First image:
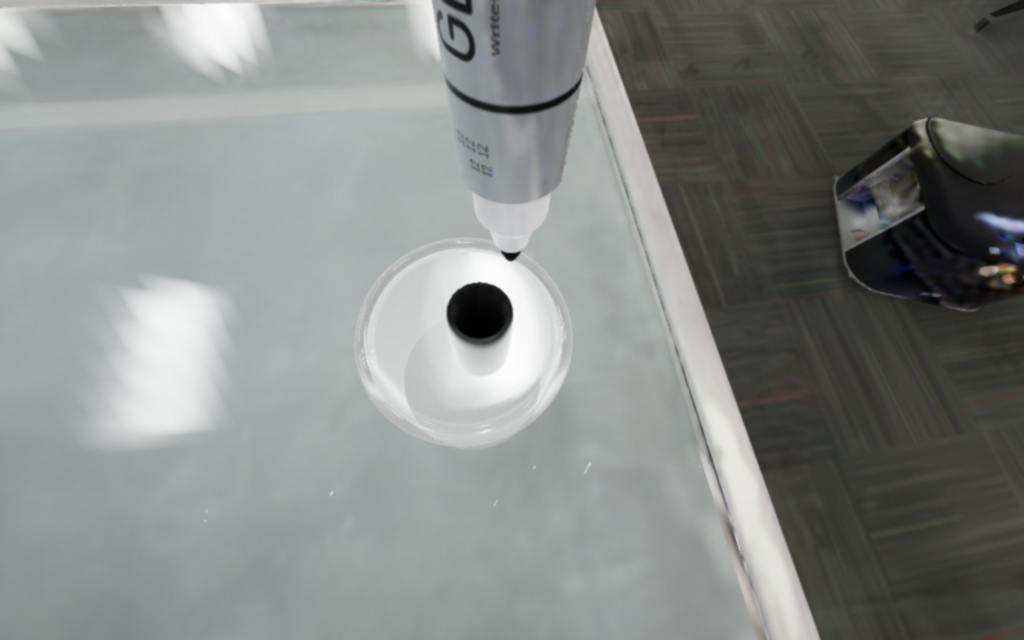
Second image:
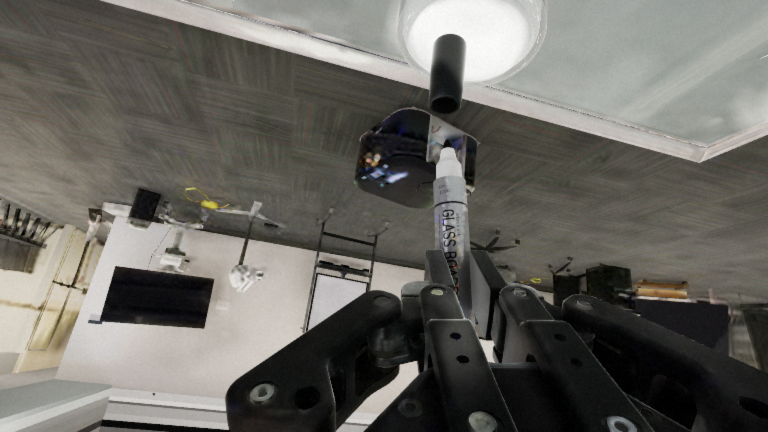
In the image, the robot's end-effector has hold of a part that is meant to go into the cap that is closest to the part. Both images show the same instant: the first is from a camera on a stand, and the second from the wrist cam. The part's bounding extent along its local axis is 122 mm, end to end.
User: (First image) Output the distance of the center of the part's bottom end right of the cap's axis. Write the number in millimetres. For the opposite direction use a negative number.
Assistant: +6.2

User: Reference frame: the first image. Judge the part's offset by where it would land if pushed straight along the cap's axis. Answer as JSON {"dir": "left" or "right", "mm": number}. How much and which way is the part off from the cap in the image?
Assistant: {"dir": "right", "mm": 6.2}

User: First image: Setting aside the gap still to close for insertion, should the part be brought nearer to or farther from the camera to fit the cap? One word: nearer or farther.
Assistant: nearer

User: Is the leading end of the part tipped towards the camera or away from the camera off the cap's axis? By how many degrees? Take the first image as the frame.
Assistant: Towards, 5°

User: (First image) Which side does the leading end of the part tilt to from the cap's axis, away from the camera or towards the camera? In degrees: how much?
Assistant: Towards, 5°

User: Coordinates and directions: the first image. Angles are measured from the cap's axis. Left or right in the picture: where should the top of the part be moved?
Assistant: Right

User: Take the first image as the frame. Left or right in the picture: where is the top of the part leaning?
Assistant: Left
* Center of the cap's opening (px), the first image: (479, 311)
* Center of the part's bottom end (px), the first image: (510, 258)
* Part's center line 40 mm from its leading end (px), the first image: (513, 39)
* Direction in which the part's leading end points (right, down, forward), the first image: [-0.01, 0.42, 0.91]
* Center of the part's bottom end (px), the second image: (447, 139)
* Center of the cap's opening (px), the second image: (444, 105)
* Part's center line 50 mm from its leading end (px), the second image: (451, 232)
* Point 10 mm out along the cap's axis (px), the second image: (443, 122)
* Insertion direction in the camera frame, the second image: [0.12, -0.94, 0.32]
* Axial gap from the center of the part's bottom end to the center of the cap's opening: 14.1 mm
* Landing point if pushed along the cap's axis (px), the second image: (448, 116)
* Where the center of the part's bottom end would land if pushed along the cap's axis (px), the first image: (506, 287)
